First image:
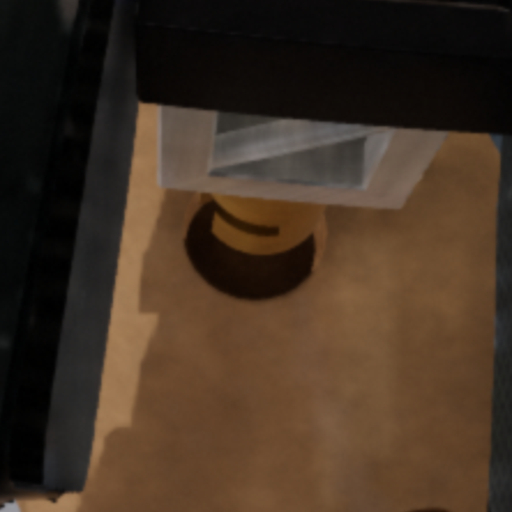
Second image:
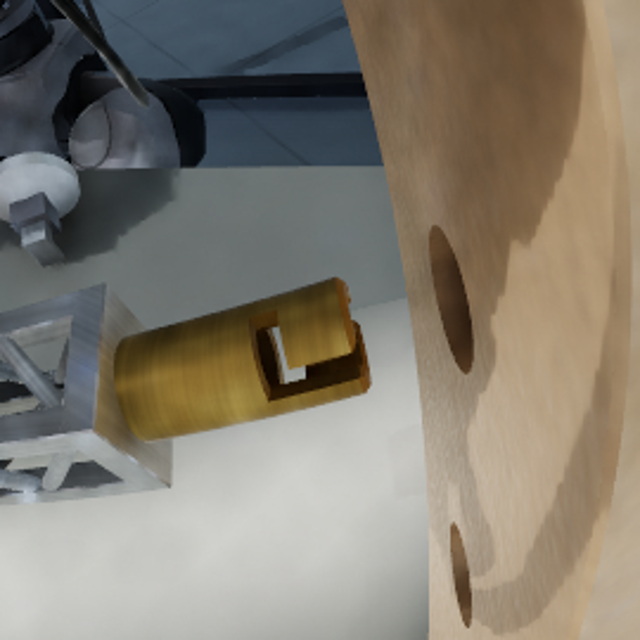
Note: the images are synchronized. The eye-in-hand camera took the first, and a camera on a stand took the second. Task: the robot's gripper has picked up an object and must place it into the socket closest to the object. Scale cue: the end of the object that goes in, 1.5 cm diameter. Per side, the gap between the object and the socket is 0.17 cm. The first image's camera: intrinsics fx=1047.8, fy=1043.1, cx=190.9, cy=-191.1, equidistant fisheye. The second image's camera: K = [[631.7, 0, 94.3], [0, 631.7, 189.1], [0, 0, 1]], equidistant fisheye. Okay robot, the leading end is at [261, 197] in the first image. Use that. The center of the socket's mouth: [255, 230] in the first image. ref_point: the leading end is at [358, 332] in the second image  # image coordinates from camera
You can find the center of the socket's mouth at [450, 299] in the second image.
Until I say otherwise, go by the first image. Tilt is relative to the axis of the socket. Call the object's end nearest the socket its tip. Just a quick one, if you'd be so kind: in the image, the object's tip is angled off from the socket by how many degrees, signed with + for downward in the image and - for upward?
+7.4°
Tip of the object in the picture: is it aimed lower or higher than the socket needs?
lower
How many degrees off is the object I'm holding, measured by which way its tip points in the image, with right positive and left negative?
-2.0°
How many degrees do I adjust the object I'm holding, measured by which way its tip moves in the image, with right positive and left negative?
2.0°
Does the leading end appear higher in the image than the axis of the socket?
Yes
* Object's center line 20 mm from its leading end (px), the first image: [278, 133]
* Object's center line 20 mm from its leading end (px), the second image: [208, 373]
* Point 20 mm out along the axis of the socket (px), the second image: [292, 338]
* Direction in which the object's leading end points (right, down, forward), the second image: [0.86, -0.32, -0.39]
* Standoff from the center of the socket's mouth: 11.9 mm
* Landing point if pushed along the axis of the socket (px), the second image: [449, 309]
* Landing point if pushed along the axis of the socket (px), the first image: [255, 216]
